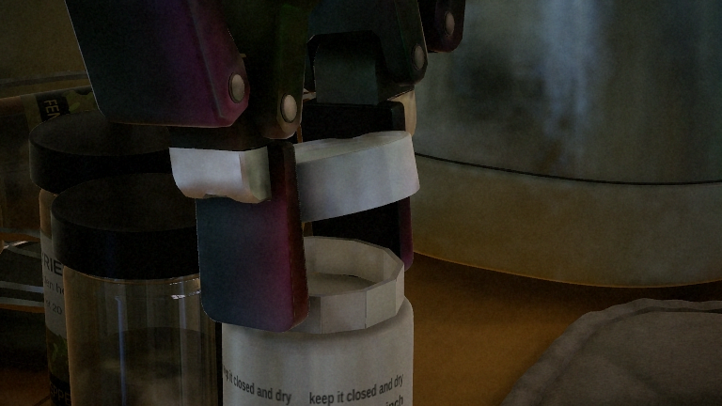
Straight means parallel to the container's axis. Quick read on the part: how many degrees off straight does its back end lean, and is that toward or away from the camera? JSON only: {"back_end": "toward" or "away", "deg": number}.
{"back_end": "away", "deg": 11.4}

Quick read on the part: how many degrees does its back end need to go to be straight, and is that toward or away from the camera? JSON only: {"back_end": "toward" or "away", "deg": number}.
{"back_end": "toward", "deg": 11.4}

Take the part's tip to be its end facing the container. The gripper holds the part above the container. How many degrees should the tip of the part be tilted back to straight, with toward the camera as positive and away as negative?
-11.4°

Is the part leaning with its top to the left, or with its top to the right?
Top to the left

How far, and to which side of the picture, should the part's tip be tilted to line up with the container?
10.2° to the left

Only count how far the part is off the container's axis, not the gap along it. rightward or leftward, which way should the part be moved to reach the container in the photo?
leftward

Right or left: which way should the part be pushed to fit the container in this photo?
It should be pushed to the left.
